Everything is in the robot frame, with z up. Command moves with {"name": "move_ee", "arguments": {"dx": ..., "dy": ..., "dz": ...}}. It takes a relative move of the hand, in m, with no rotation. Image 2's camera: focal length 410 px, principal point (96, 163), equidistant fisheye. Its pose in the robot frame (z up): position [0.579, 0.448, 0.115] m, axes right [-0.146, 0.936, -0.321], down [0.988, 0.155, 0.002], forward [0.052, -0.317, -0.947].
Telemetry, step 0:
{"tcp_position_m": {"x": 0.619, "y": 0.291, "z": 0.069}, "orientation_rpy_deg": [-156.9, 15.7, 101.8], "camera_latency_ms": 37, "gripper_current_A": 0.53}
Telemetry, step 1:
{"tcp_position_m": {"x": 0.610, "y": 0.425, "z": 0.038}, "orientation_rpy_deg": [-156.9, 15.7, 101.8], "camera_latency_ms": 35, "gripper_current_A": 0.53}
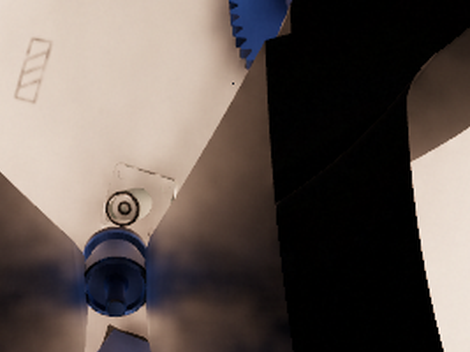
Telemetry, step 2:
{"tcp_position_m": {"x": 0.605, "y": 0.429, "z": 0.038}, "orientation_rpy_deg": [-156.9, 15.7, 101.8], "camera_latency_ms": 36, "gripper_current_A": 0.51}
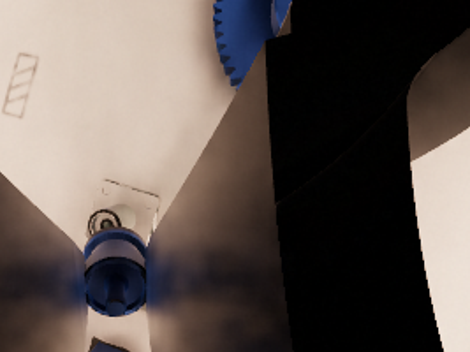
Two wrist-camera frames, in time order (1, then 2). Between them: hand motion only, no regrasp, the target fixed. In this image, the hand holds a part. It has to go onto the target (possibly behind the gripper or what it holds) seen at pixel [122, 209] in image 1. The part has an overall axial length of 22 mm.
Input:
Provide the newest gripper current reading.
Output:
0.51 A
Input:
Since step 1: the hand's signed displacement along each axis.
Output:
{"x": -0.005, "y": 0.004, "z": 0.000}
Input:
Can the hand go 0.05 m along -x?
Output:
{"name": "move_ee", "arguments": {"dx": -0.050, "dy": 0.000, "dz": 0.000}}
